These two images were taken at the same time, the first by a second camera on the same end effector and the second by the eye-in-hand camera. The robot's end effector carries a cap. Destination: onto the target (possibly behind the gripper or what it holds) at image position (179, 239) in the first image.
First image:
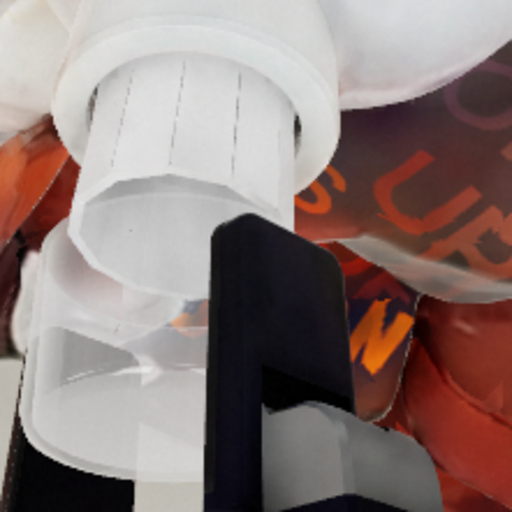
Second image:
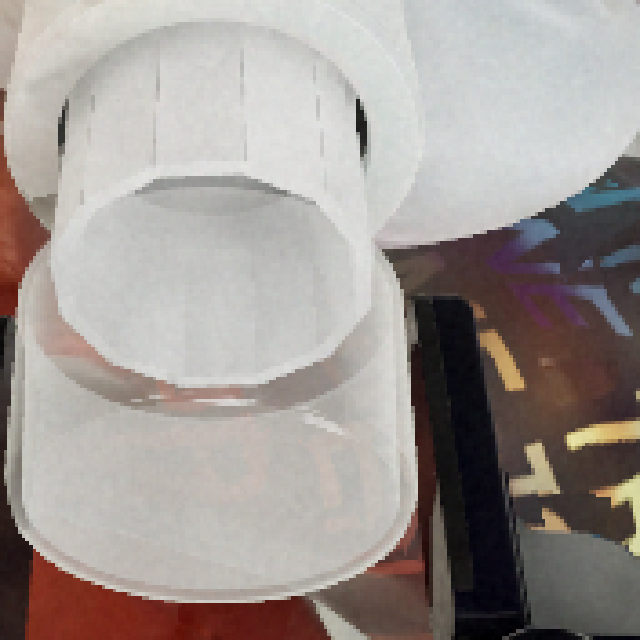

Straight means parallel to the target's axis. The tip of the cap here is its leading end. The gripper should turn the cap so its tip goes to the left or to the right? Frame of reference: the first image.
So the tip goes to the right.
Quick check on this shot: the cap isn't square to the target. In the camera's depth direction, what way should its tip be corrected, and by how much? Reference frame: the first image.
Away from the camera, 3°
